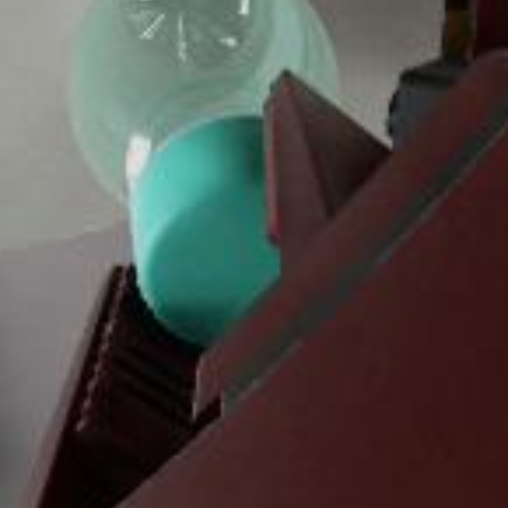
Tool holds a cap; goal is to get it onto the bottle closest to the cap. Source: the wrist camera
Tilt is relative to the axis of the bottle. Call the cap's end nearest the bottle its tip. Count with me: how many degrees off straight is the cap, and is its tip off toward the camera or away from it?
10.9 degrees, toward the camera.
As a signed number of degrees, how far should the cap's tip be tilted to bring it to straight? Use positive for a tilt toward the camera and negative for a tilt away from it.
-10.9°
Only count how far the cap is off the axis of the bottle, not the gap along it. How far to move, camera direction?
2.1 mm toward the camera.
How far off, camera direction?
2.1 mm too far from the camera.
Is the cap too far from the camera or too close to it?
Too far from the camera, by 2.1 mm.
